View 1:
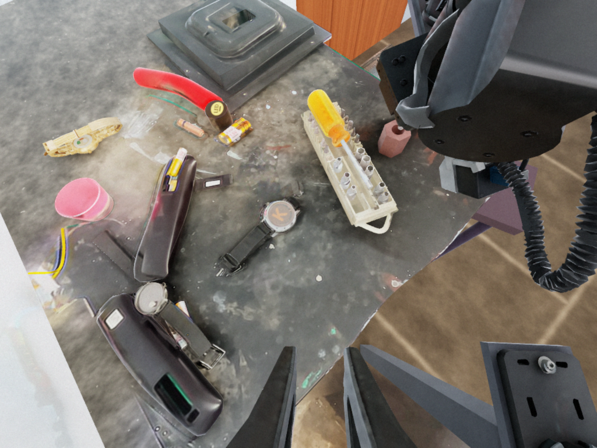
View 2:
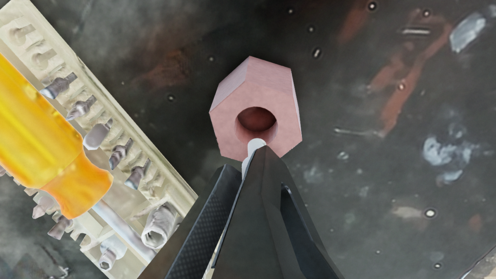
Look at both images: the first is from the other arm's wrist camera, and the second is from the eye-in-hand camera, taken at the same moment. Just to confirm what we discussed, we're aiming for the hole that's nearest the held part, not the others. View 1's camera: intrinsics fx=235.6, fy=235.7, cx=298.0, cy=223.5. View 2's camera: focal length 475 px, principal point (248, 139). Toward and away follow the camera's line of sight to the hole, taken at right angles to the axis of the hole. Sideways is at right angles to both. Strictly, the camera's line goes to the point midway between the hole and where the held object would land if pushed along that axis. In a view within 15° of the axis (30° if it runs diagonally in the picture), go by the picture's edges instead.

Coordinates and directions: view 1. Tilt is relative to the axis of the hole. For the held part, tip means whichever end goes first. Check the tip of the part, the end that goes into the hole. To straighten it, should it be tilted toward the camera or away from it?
Toward the camera
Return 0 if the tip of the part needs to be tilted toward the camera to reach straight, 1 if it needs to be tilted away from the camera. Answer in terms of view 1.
0
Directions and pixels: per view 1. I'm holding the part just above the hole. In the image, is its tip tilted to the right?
No
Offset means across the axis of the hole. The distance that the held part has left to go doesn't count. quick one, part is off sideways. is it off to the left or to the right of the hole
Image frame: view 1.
to the right
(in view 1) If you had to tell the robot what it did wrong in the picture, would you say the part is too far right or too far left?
I'd say it's too far right.
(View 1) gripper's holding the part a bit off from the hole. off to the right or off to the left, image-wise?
to the right
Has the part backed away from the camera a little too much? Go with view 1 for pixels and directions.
No
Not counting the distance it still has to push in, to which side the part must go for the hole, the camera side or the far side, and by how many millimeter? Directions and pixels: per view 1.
To the far side, 3.4 mm.
